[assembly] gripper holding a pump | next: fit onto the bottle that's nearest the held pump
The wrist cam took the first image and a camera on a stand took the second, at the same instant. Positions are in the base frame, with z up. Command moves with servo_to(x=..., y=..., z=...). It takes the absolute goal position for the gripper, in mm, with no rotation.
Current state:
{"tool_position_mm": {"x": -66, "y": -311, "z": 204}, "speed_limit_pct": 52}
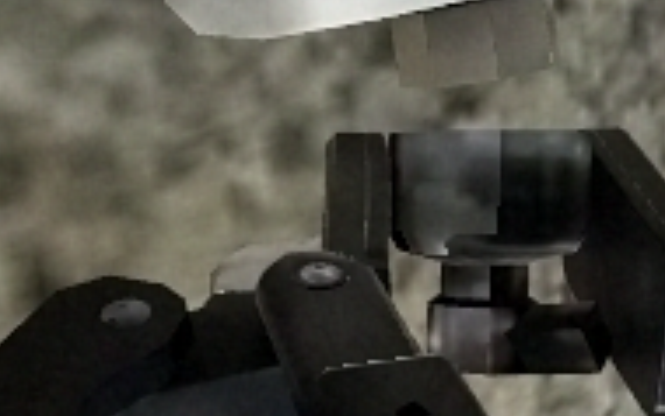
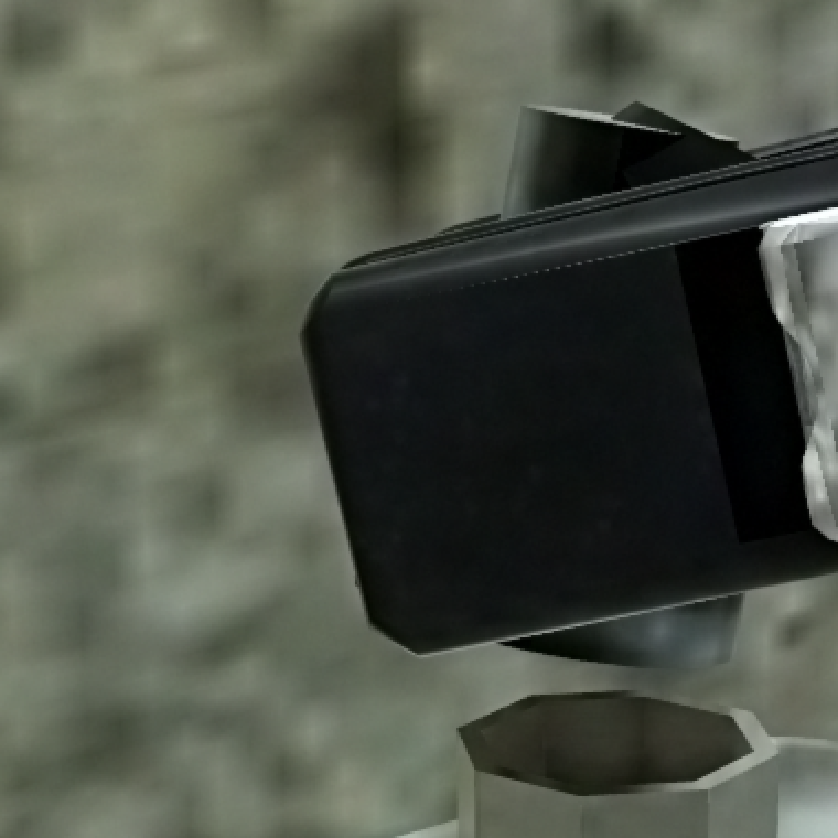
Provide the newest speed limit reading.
52%
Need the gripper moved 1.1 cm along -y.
servo_to(x=-66, y=-322, z=204)
